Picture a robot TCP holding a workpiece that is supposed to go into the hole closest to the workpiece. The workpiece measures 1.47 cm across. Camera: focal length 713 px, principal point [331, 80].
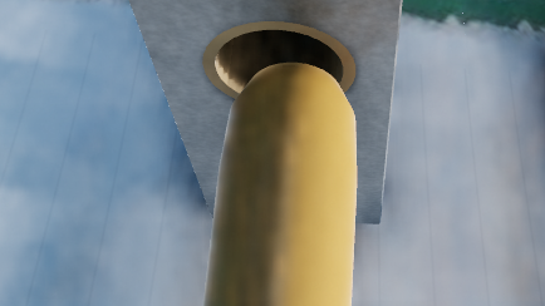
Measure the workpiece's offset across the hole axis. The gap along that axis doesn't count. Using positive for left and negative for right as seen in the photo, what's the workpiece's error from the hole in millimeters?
-2.1 mm
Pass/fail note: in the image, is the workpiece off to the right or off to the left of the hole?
Off to the right
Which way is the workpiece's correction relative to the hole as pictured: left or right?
Left
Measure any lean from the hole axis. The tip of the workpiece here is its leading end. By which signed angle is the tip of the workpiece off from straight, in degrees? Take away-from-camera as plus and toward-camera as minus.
+8°
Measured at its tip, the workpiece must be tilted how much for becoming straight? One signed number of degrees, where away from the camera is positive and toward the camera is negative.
-8°
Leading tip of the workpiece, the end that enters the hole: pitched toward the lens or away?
Away
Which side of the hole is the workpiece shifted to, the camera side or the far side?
The camera side, 0.7 mm.
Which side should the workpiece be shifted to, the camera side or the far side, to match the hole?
The far side, 0.7 mm.
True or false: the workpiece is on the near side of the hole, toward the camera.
True
